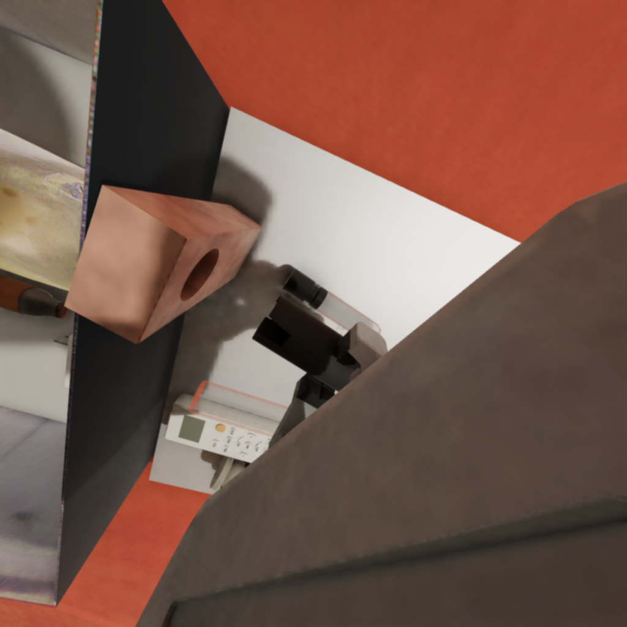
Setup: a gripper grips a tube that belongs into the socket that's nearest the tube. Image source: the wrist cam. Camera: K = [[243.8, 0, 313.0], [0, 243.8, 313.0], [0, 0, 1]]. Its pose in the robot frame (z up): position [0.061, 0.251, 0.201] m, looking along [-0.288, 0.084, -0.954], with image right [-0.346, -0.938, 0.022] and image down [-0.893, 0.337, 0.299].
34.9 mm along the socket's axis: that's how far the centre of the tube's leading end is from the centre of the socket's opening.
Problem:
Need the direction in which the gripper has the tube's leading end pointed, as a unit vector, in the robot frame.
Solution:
[0.83, 0.56, 0.00]
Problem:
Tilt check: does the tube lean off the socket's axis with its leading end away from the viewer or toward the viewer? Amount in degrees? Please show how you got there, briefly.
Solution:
If it were straight, the tube would be seen about 92° from end-on
It's seen about 93° from end-on
Its rear end leans 93 - 92 = 1° away from the viewer, so its leading end points toward the viewer
=> toward, 1°
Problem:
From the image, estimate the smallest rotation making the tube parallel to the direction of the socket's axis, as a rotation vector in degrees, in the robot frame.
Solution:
[0, 0, 1]
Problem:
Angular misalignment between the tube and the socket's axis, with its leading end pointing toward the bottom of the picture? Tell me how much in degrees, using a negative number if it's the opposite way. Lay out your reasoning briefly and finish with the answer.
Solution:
Leading end at (266, 316)
50 mm back along its center line: (346, 367)
If it were straight, that would be at (347, 365)
The difference has a component of 2.2 px toward the bottom of the picture
At about 1.88 px/mm, that's 2.2 / 1.88 = 1.2 mm
Its rear end leans asin(1.2 / 50) = 1° that way, so its leading end points toward the top of the picture
=> -1
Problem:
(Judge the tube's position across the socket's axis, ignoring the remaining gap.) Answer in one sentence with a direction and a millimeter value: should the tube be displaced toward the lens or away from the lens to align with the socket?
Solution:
It should be displaced 4.2 mm toward the lens.
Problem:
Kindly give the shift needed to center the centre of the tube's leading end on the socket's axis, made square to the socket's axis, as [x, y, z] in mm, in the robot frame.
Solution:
[1.1, -1.5, 3.8]
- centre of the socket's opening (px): (200, 275)
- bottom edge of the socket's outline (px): (183, 301)
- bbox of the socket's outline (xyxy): [180, 248, 219, 301]
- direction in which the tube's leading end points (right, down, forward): [-0.81, -0.55, -0.19]
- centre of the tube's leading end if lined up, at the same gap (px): (267, 315)
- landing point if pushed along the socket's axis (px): (202, 277)
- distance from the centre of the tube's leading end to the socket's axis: 4.3 mm
